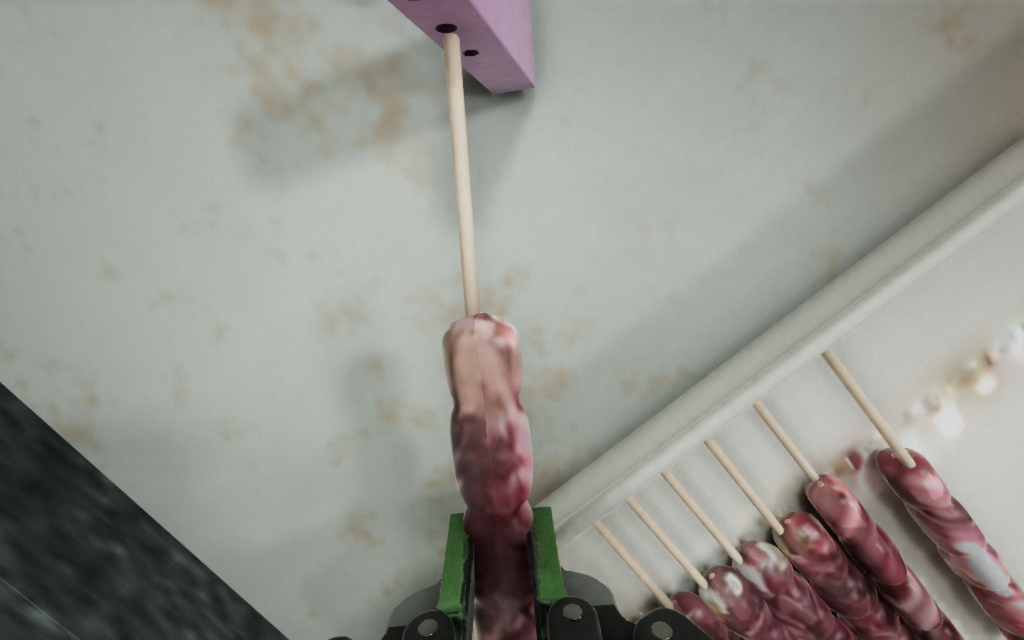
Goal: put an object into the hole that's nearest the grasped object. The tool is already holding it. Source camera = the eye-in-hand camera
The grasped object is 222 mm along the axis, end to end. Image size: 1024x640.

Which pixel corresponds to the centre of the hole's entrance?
x=446, y=28
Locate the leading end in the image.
x=450, y=36
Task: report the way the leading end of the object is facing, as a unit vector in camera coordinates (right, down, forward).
[-0.08, -0.98, -0.19]
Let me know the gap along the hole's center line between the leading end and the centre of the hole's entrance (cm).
0.2 cm
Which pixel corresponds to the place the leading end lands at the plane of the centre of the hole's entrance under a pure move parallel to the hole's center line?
x=450, y=25
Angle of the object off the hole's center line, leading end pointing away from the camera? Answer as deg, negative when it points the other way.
+1
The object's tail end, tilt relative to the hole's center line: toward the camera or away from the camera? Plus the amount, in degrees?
toward, 1°
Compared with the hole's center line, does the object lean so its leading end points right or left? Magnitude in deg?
0°
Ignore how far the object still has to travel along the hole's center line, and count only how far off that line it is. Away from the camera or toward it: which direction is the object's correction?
Away from the camera.
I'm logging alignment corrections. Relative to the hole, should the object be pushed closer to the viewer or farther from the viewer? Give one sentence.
It should be pushed farther from the viewer.
